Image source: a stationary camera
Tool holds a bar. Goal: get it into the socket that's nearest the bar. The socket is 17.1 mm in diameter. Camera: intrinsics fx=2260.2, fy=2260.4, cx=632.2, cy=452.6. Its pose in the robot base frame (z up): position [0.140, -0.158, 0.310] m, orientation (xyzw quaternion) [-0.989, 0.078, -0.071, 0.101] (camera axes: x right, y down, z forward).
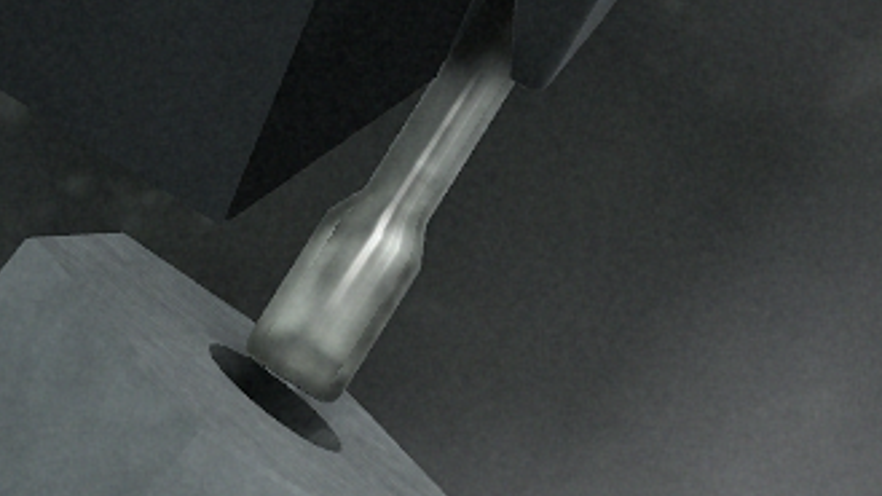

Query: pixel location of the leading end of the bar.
(285, 380)
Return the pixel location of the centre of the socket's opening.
(275, 397)
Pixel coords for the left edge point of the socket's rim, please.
(209, 344)
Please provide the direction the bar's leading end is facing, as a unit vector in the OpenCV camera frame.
[-0.52, 0.85, -0.06]
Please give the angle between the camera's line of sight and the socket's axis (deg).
78°
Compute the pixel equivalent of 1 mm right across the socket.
9.9
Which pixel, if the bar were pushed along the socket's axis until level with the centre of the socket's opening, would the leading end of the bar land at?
(272, 396)
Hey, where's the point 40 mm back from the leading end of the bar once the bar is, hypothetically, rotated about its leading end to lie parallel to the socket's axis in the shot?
(535, 76)
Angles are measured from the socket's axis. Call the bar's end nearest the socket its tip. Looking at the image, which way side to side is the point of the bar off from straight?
Right
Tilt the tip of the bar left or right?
Left
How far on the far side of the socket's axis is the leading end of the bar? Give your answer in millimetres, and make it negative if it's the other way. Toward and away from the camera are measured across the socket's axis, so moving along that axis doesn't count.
-0.3
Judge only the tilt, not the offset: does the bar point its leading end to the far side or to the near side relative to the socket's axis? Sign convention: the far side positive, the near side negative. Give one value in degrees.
-12
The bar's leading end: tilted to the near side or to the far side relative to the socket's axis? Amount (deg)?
near side, 12°
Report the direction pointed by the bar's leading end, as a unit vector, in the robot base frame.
[-0.64, -0.74, -0.18]
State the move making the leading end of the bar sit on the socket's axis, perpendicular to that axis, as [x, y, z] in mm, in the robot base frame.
[0.3, -0.1, -0.4]
